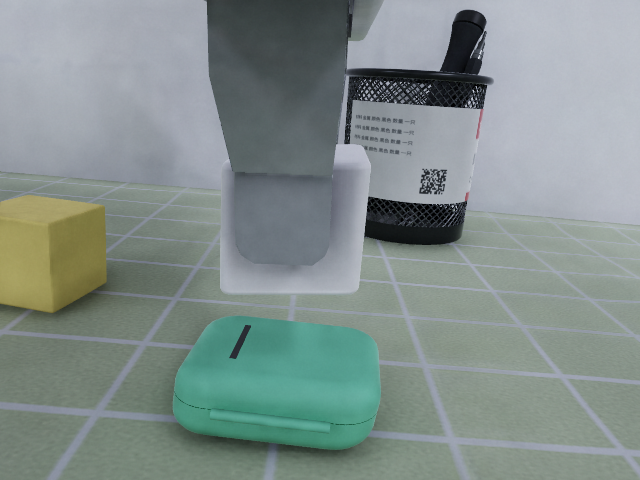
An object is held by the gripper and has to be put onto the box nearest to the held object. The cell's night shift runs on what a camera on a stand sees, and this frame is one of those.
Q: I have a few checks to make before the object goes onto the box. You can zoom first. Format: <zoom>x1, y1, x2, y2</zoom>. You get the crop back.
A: <zoom>100, 120, 460, 480</zoom>
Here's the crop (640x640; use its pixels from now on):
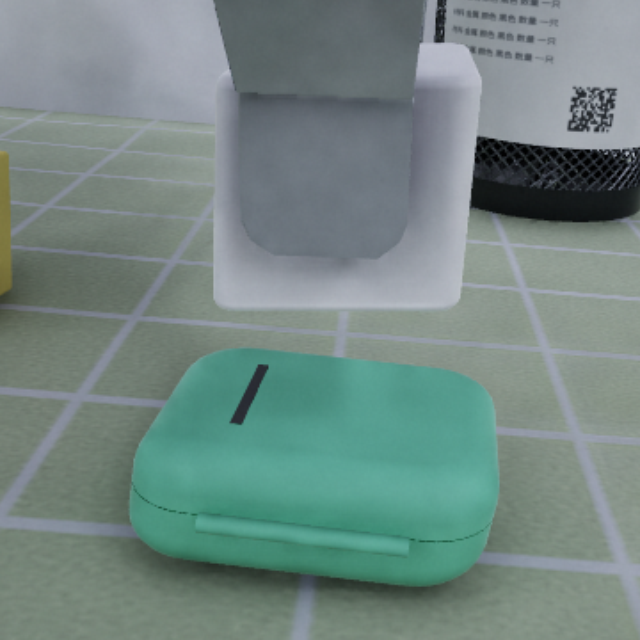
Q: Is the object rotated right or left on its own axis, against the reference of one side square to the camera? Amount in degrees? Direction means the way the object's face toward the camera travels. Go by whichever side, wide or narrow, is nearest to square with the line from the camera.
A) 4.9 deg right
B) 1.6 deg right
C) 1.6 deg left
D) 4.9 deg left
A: D
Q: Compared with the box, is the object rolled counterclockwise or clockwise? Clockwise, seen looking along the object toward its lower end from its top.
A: counterclockwise
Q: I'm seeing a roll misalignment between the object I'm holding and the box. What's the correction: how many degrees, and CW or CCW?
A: 2.5° CW
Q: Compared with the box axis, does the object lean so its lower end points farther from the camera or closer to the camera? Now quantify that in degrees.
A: farther, 0.7 deg
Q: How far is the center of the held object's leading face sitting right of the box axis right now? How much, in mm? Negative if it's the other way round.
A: 0.1
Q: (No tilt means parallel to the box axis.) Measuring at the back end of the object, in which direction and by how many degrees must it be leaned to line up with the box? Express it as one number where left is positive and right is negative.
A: -5.7°
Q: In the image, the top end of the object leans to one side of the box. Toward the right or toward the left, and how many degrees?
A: Toward the left, 5.7°
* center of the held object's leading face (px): [343, 270]
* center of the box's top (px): [332, 400]
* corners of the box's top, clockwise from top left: [210, 337], [483, 366], [489, 482], [144, 443]
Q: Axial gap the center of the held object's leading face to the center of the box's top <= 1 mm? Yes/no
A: no
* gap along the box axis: 20.9 mm
